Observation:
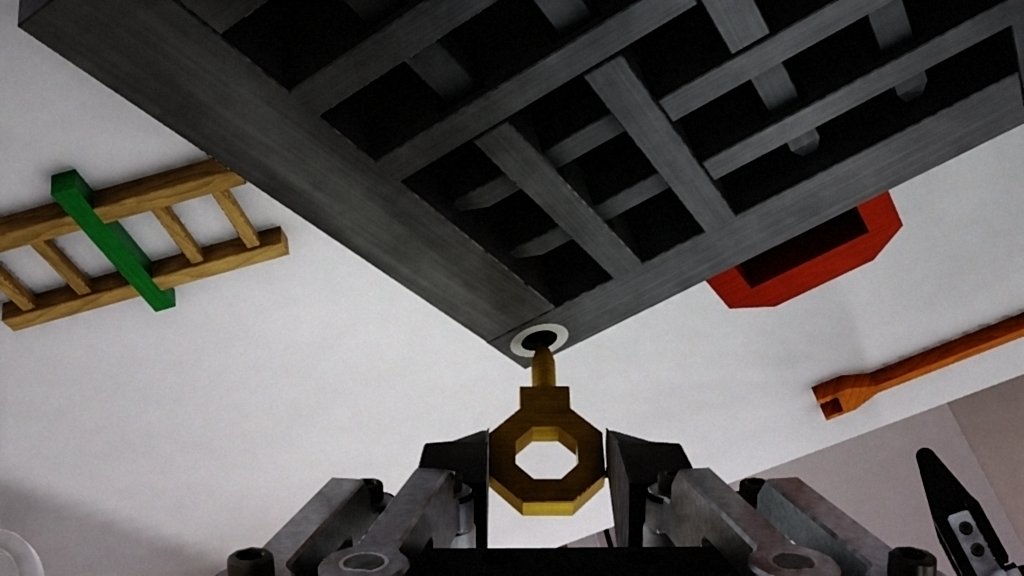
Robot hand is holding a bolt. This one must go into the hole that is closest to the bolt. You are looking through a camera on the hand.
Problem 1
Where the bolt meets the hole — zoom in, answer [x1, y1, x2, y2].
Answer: [440, 290, 610, 460]
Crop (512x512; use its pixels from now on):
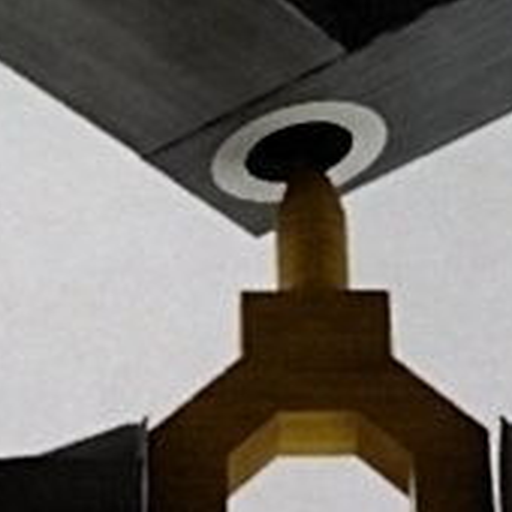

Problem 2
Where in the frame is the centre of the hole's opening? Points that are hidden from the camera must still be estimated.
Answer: (299, 152)

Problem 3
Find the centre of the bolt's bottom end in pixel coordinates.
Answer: (309, 181)

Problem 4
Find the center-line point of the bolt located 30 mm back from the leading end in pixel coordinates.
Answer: (319, 482)

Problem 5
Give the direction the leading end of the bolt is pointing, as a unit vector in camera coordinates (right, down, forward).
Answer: [0.00, -0.72, 0.69]

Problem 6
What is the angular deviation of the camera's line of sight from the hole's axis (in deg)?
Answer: 60°

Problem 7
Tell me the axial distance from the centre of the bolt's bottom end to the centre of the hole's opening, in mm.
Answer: 3.0 mm

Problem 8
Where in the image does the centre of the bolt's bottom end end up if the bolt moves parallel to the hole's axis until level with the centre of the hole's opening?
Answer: (301, 151)

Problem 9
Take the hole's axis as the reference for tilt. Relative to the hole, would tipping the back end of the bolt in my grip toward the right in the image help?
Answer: Yes

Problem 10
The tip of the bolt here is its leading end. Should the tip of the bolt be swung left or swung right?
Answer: It should be swung left.

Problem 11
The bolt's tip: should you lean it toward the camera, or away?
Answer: toward

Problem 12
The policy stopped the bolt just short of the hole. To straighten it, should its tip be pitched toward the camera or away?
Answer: Its tip should be pitched toward the camera.
